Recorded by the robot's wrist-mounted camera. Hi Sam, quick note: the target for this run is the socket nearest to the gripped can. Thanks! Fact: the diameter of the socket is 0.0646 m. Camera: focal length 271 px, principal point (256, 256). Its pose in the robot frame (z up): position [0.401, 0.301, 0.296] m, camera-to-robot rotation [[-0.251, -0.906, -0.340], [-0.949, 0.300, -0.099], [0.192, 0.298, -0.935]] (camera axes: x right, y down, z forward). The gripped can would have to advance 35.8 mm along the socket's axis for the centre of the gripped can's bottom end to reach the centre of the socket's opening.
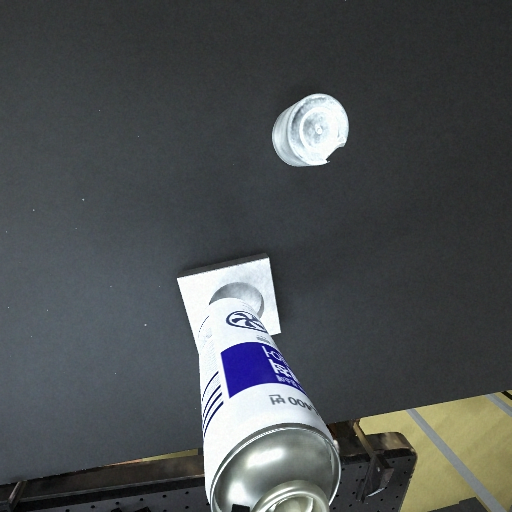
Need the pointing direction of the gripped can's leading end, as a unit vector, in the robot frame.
[-0.12, 0.07, -0.99]
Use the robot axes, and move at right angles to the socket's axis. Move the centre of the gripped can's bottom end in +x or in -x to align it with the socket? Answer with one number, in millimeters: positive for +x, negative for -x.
-5
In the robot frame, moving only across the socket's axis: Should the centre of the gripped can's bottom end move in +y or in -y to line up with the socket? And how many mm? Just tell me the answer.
-y, 12 mm
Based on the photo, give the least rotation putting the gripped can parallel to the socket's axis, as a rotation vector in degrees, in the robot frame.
[-4, -7, 0]
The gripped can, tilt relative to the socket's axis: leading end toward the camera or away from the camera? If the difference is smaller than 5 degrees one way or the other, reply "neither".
away
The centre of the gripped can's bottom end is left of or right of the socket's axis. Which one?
left
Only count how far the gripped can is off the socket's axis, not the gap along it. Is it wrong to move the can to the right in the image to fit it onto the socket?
No
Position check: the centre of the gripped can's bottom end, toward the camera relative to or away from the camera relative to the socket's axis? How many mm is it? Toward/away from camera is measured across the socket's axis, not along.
toward, 4 mm
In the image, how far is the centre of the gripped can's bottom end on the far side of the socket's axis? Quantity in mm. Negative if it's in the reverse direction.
-4
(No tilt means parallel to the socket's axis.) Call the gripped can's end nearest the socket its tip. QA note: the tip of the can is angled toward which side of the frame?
Left
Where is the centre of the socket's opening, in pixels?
(236, 308)
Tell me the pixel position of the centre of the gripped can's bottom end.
(228, 324)
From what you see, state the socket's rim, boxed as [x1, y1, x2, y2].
[208, 282, 264, 332]
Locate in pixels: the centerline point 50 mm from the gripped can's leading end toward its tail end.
(235, 349)
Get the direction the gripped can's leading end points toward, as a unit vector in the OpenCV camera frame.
[-0.23, -0.17, 0.96]
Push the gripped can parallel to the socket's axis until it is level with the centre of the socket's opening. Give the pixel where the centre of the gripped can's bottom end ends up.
(225, 307)
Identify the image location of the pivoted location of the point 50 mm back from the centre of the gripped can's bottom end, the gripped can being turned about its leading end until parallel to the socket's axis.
(233, 356)
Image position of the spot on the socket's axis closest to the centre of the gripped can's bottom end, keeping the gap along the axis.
(241, 324)
